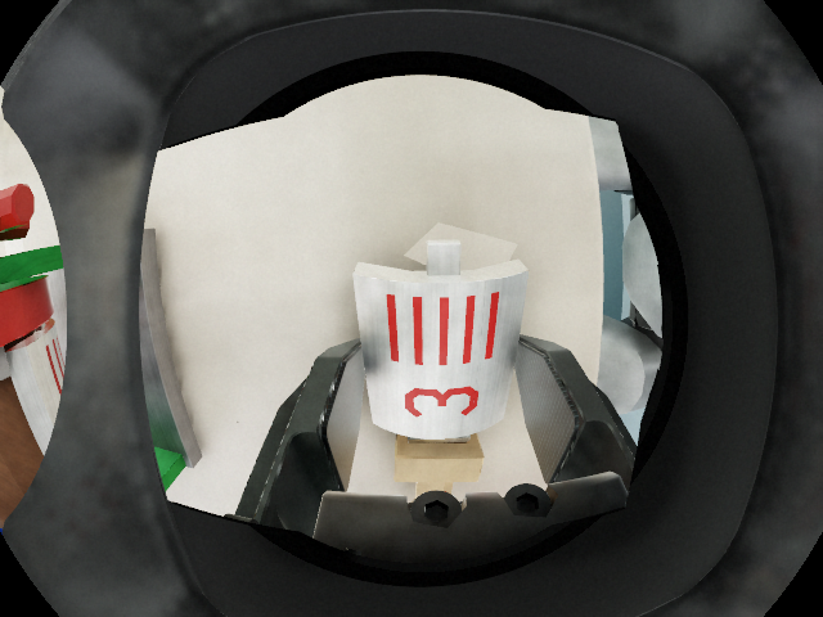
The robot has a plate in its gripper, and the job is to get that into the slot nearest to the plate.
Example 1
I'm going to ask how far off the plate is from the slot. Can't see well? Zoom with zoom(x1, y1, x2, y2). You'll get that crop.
zoom(280, 230, 620, 570)
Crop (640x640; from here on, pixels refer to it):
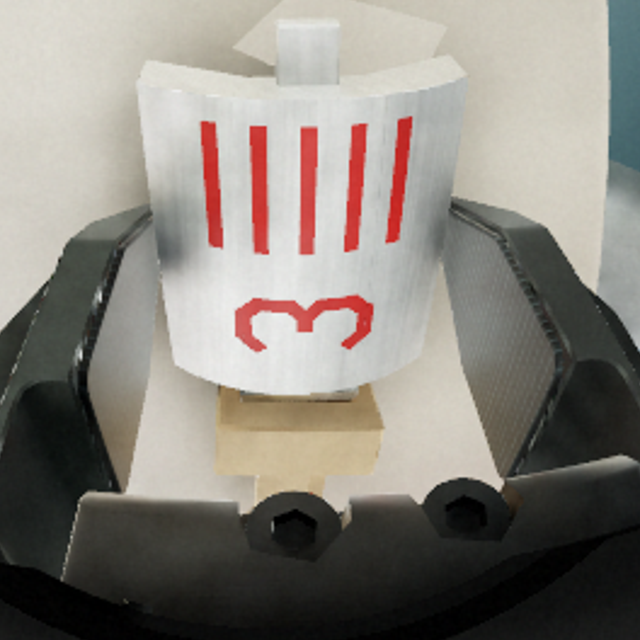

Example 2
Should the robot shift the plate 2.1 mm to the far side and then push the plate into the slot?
Not yet. Tilt the plate's tail end 2.3 deg right and 13.4 deg to the far side, pivoting on its leading end. Then make that move, and slide it straight in.

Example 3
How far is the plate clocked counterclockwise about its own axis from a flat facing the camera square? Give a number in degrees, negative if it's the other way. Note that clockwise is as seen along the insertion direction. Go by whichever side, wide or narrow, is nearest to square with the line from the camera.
5.2
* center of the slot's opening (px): (297, 395)
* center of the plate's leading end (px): (298, 395)
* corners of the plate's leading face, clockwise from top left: (240, 391), (355, 386), (357, 399), (240, 403)
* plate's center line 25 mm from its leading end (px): (302, 309)
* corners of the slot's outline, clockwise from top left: (240, 389), (352, 390), (355, 400), (240, 400)
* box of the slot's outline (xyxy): [240, 389, 355, 400]
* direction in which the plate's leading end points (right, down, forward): [0.03, 0.89, 0.46]
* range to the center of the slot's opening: 13.2 cm
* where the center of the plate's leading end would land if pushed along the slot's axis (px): (298, 401)
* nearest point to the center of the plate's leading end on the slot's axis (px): (298, 389)
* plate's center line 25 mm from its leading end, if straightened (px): (309, 291)
